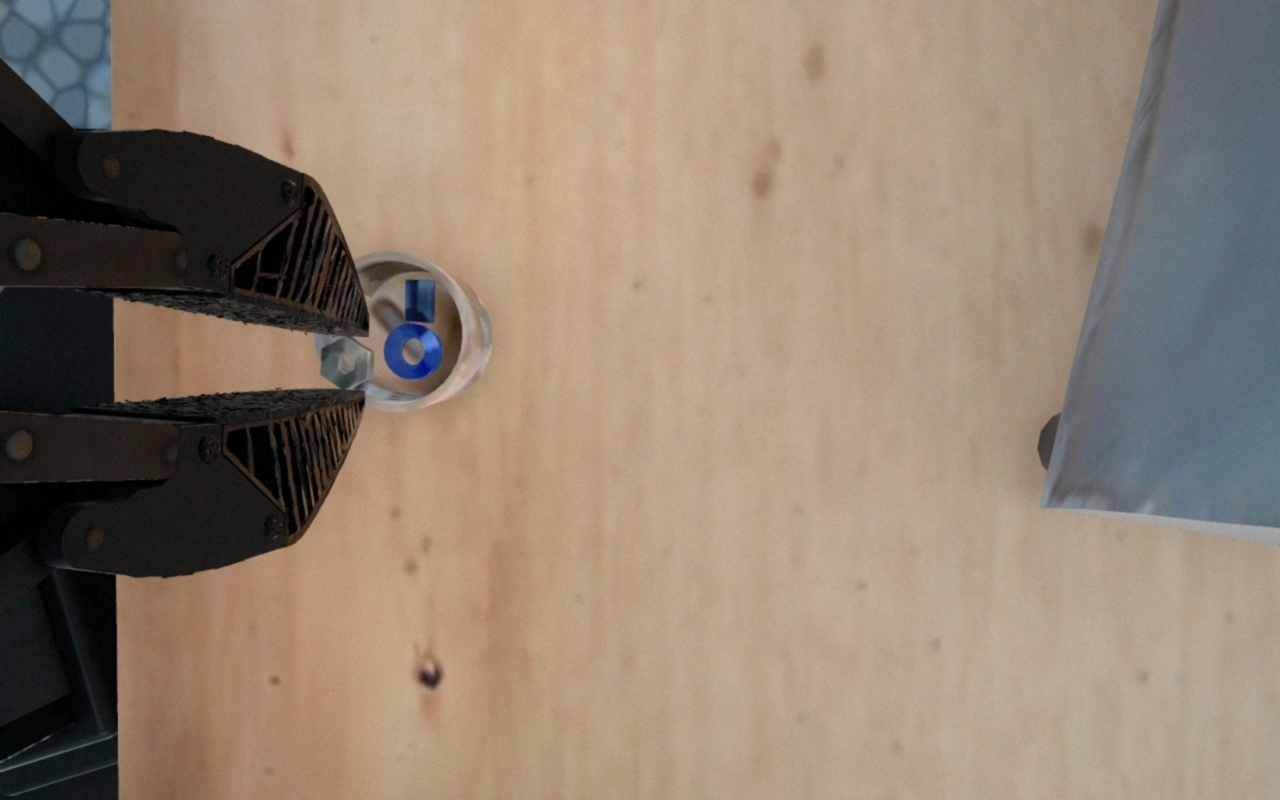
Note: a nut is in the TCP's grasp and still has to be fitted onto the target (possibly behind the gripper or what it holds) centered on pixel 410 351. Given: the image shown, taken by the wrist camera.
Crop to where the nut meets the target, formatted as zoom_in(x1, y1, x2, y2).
zoom_in(310, 280, 470, 440)
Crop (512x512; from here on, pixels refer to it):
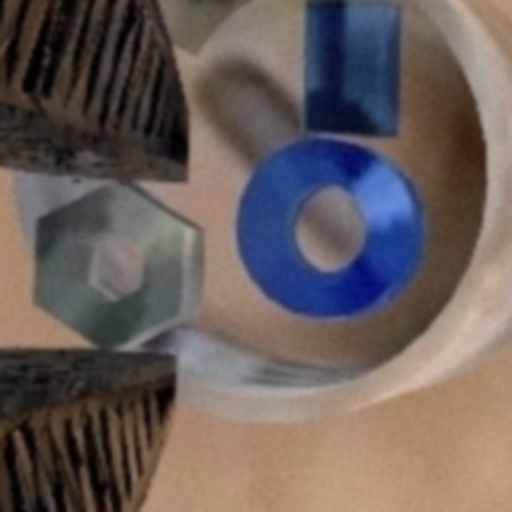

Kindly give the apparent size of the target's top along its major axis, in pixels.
180

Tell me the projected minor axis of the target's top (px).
174

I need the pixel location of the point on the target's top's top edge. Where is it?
(332, 137)

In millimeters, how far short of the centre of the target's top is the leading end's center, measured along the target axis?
27 mm

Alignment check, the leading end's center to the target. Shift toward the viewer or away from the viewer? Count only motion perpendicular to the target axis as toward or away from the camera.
Toward

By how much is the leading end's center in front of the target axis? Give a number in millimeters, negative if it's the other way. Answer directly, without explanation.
-5

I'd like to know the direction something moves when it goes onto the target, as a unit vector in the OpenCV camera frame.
[0.07, -0.01, 1.00]

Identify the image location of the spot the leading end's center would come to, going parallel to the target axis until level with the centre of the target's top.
(262, 278)

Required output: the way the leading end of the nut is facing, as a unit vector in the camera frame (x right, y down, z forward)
[-0.02, -0.03, 1.00]

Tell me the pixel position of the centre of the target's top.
(322, 227)

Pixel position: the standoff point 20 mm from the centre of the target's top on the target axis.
(233, 214)

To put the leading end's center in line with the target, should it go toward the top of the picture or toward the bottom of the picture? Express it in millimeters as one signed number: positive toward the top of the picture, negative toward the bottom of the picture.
5

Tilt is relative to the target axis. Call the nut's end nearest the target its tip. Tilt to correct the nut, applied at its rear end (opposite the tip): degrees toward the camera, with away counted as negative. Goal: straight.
-5°

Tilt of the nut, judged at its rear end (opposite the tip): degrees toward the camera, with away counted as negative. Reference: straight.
5°

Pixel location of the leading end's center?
(131, 266)

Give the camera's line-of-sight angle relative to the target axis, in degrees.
20
